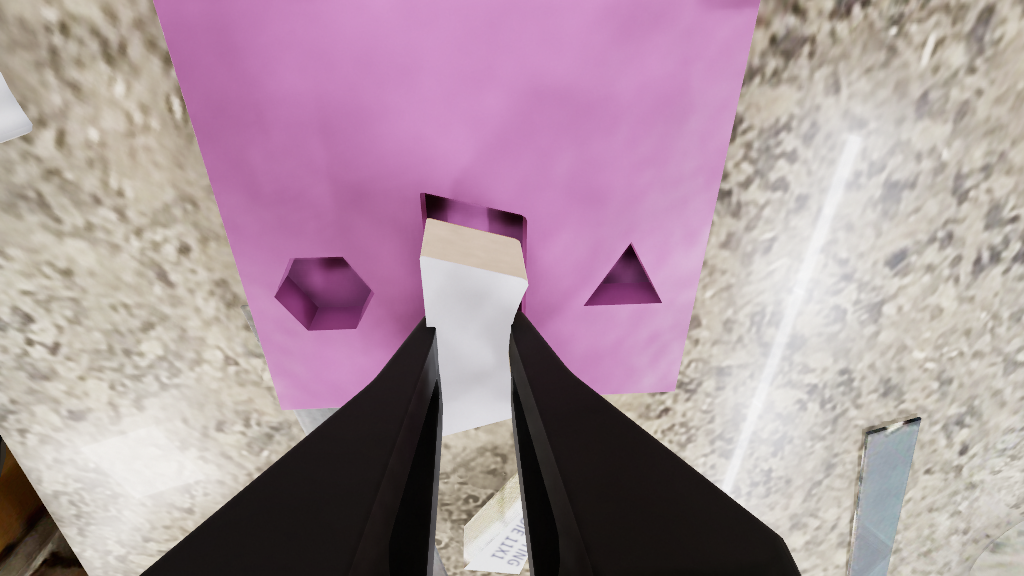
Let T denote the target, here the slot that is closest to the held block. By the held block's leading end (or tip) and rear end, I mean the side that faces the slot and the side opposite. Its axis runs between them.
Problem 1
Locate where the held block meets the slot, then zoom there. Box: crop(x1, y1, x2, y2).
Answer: crop(290, 110, 670, 490)
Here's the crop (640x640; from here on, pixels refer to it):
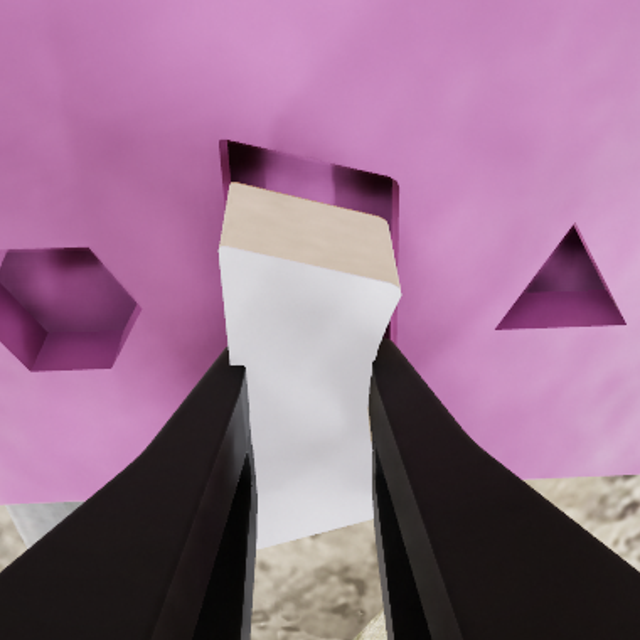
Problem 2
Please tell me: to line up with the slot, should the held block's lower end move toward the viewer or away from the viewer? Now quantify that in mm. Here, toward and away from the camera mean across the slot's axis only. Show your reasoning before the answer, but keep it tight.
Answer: Leading end at (315, 334), slot at (316, 302)
Gap along the axis ≈ 5.2 mm
Pushed straight in, it lands at (315, 315)
Its miss has a component of 12.2 px away from the viewer
Scale that way ≈ 5.7 px/mm
Offset = 12.2 / 5.7 = 2.1 mm
So: 2.1 mm toward
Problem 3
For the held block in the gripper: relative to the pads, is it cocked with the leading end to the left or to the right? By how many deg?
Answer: 0°
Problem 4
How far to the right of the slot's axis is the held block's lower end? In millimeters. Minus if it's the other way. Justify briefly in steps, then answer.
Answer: Leading end at (315, 334), slot at (316, 302)
Gap along the axis ≈ 5.2 mm
Pushed straight in, it lands at (315, 315)
Its miss has a component of 1.3 px to the left
Scale that way ≈ 6.72 px/mm
Offset = 1.3 / 6.72 = 0.2 mm
So: -0.2
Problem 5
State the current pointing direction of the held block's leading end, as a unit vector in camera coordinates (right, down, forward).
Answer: [-0.07, -0.52, 0.85]
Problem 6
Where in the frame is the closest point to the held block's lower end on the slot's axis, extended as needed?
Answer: (316, 321)
